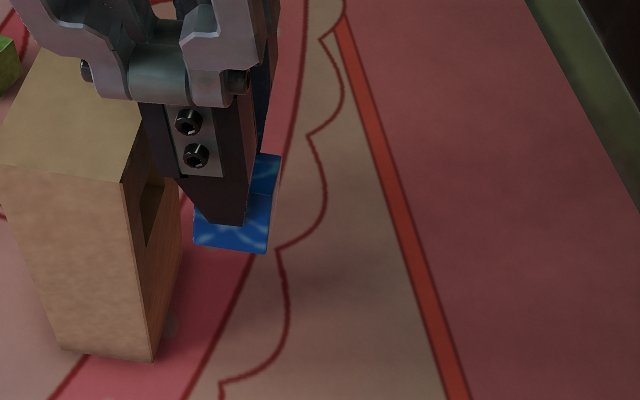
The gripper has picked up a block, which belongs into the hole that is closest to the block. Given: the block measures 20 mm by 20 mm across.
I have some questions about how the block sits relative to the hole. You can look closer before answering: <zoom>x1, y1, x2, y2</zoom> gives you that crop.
<zoom>100, 50, 340, 290</zoom>
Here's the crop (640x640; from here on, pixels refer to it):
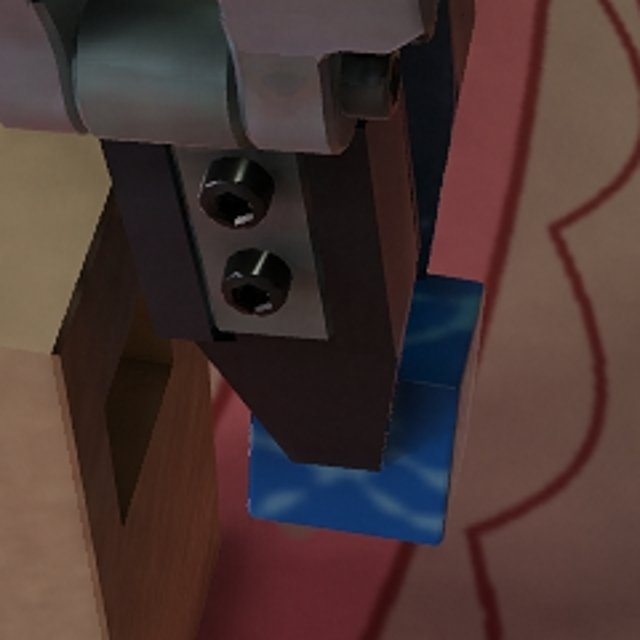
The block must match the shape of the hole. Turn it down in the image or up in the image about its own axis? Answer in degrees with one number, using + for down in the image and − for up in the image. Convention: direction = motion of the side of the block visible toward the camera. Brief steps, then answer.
Across its leading end, its midline runs from x=267, y=460 to x=273, y=300
Matched to the hole, that would run from x=273, y=439 to x=266, y=321
So it's rolled about 18° up in the image
Answer: 18
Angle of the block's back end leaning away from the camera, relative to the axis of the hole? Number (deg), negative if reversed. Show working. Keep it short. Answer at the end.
If it were straight, the block would be seen about 82° from end-on
It's seen about 81° from end-on
Its back end leans 82 - 81 = 1° towards the camera, so its leading end points away from the camera
Answer: -1
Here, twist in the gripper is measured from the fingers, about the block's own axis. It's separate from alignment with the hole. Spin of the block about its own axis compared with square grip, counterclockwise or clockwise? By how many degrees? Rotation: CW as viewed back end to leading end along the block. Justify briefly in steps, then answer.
Across its leading end, its midline runs from x=267, y=460 to x=273, y=300
Square in the fingers, that would run from x=273, y=440 to x=267, y=320
So it's rolled about 17° clockwise
Answer: 17° clockwise
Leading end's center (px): x=270, y=382
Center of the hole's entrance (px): x=141, y=383
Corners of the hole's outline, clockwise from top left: x=161, y=233, x=173, y=364, x=122, y=530, x=103, y=406
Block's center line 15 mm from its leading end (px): x=416, y=405
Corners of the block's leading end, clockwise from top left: x=294, y=248, x=287, y=405, x=245, y=520, x=251, y=356
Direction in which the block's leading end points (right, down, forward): [-0.99, -0.15, -0.01]
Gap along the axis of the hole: 13.6 mm
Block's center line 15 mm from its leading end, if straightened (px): x=416, y=406
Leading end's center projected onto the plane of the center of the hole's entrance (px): x=137, y=361
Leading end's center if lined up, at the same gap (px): x=272, y=404
